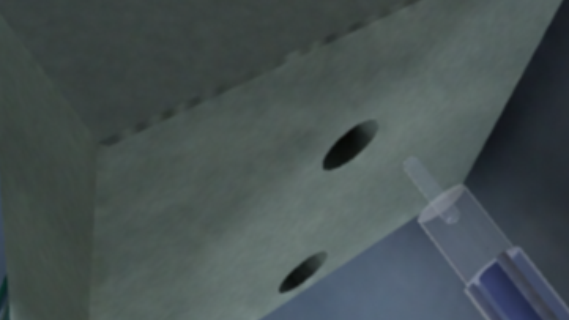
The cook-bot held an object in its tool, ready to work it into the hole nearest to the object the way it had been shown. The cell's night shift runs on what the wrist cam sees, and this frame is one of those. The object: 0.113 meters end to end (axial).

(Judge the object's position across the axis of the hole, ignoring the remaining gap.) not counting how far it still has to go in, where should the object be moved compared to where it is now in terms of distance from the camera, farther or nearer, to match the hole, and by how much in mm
farther, 10.5 mm
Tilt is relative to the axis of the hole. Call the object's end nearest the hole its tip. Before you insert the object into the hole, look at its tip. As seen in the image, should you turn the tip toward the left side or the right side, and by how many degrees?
The left side, 4 degrees
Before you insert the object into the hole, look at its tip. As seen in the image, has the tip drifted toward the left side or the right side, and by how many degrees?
The right side, 4 degrees
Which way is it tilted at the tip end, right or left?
right
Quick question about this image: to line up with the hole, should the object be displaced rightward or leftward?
It should be displaced leftward.
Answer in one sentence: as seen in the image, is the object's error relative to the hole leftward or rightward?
Its error is rightward.
